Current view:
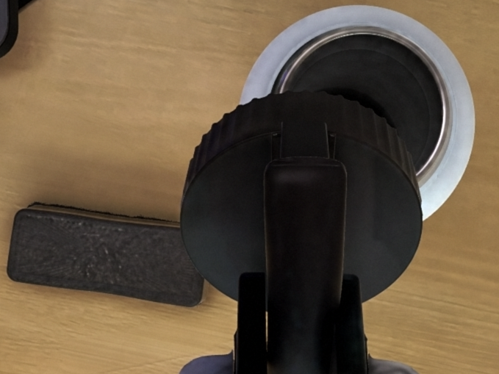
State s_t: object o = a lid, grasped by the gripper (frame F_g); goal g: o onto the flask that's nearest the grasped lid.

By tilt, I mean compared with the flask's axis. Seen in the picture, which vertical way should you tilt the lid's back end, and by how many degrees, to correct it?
Up, 37°
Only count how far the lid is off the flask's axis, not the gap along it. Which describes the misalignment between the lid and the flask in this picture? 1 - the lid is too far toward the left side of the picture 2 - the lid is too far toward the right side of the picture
1
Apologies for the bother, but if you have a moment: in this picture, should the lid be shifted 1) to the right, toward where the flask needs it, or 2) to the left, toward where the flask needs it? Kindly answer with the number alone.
1
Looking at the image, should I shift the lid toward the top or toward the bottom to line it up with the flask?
Shift it toward the top of the image.
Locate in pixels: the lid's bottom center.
x=299, y=189
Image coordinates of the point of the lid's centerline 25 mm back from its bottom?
x=299, y=243
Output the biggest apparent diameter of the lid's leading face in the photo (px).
228
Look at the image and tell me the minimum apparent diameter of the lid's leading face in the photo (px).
183
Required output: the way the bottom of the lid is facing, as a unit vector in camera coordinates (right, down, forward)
[0.07, -0.64, 0.76]
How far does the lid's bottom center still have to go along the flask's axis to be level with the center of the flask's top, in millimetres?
Can't tell exactly when looking along the axis: roughly 12 to 39 mm. A side view would help.
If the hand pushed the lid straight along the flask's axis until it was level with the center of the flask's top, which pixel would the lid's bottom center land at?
x=300, y=190
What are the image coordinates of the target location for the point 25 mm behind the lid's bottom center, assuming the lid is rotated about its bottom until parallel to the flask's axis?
x=299, y=188
